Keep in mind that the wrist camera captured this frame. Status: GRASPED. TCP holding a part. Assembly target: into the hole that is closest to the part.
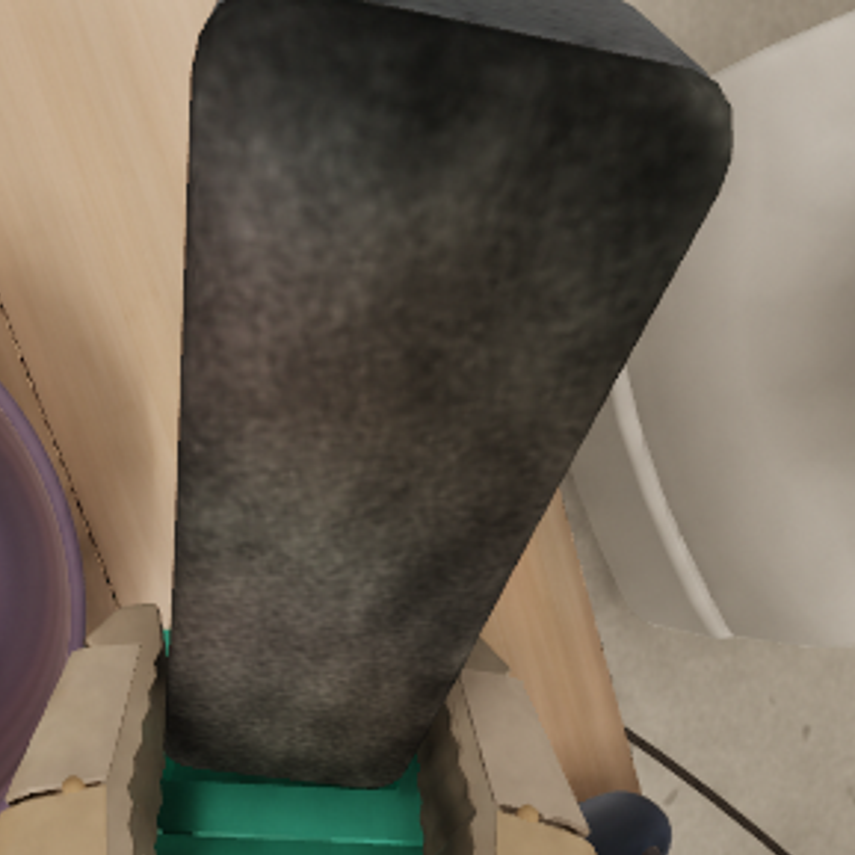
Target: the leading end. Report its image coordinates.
[283, 716]

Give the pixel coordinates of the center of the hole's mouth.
[282, 724]

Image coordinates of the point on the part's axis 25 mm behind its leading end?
[300, 650]

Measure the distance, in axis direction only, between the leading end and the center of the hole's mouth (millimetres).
4.5 mm

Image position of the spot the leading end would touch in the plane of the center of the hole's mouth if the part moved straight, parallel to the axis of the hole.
[282, 730]

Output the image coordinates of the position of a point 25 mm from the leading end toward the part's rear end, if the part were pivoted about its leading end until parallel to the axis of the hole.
[290, 632]

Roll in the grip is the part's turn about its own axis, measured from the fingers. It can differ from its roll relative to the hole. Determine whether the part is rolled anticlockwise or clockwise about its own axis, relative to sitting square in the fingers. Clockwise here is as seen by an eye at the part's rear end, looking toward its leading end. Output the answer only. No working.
Clockwise

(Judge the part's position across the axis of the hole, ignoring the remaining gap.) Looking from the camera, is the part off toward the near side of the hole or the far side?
Near side

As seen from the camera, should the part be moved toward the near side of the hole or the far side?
far

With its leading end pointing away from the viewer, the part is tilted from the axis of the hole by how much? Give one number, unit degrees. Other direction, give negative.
10

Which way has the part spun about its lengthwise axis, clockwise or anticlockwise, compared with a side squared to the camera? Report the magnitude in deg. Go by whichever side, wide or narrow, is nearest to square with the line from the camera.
Anticlockwise, 9°

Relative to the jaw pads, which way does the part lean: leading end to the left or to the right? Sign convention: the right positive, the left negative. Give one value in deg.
-5
